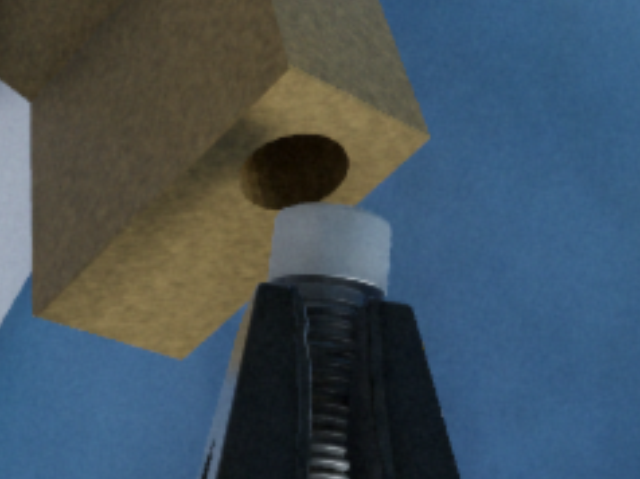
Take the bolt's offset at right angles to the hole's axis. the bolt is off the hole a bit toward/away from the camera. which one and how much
toward, 7 mm

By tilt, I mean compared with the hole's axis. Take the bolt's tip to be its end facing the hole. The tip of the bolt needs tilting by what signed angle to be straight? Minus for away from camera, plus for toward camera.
-20°

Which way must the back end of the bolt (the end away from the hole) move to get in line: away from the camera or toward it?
Toward it

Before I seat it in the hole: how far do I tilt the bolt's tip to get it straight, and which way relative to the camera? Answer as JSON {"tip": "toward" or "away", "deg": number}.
{"tip": "away", "deg": 20}

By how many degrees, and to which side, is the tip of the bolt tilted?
20° to the right

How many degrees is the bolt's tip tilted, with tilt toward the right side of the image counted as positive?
20°

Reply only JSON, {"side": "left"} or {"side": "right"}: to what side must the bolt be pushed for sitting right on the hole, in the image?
{"side": "left"}
